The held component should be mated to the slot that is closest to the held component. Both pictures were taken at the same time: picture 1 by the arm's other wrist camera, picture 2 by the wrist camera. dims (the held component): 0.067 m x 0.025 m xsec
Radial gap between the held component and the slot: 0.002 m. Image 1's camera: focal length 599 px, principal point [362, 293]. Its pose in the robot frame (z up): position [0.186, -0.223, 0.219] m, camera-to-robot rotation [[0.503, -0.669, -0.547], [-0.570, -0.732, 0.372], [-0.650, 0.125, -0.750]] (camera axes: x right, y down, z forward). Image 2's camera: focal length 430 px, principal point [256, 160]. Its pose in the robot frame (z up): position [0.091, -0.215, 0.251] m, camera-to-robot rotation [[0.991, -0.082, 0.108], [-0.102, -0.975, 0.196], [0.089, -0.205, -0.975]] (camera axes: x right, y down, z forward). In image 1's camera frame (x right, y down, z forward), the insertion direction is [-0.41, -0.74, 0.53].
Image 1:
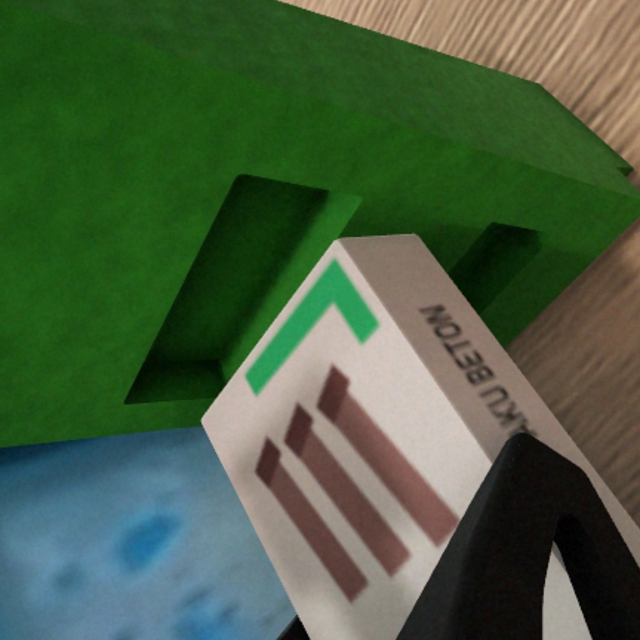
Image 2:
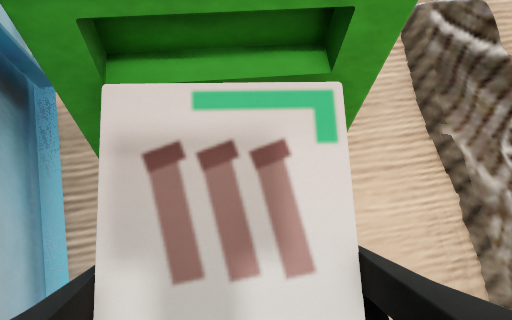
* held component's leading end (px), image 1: [299, 332]
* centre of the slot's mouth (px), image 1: [234, 308]
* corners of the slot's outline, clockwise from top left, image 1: [238, 172], [364, 197], [231, 396], [122, 404]
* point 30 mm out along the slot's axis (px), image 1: [279, 425]
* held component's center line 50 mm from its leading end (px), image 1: [421, 530]
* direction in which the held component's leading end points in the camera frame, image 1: [-0.52, -0.77, 0.36]
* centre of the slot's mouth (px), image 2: [220, 49]
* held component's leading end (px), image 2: [224, 98]
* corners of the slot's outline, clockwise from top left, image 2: [74, 18], [356, 6], [331, 72], [104, 86]
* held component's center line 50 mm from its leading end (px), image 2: [229, 266]
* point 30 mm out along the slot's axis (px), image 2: [231, 143]
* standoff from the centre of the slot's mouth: 7 mm
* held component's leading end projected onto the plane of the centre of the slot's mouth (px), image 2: [222, 79]
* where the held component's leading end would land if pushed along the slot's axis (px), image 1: [289, 309]
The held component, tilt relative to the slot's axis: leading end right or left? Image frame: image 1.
left
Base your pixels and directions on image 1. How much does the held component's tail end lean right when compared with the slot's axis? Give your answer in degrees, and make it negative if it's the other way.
6.9
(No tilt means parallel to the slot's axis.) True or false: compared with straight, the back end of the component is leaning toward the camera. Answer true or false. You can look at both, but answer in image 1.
false
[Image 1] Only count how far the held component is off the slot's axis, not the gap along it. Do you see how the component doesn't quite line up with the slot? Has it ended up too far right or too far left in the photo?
It's ended up too far right.
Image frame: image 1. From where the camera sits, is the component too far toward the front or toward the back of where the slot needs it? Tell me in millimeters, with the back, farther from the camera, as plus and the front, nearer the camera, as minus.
+9 mm
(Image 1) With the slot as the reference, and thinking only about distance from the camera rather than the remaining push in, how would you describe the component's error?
Further from the camera than the target
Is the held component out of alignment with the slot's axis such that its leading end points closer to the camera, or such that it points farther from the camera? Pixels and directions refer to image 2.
closer
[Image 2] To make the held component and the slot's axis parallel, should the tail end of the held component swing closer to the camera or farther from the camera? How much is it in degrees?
closer, 11.4°
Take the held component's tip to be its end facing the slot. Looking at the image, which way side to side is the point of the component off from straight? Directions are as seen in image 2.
Right
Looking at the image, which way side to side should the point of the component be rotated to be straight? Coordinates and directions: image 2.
Left
